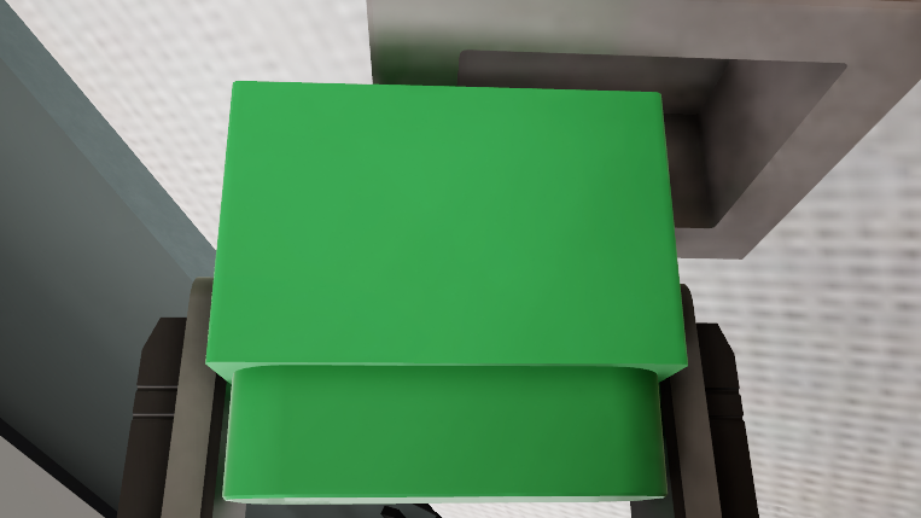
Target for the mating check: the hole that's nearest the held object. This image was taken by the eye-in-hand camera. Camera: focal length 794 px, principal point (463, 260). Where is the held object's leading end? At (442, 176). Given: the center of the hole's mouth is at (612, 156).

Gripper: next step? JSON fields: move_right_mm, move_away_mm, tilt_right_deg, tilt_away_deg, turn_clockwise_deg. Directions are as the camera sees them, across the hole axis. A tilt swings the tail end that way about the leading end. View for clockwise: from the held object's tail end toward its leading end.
{"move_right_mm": 31.8, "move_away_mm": 12.0, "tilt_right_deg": 0, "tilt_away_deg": -4, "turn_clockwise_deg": 0}
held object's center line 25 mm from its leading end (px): (442, 311)
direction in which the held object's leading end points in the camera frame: [-0.01, -0.95, 0.32]
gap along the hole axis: 9 mm
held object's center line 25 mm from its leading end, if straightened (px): (440, 308)
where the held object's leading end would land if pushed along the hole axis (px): (442, 132)
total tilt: 4 degrees
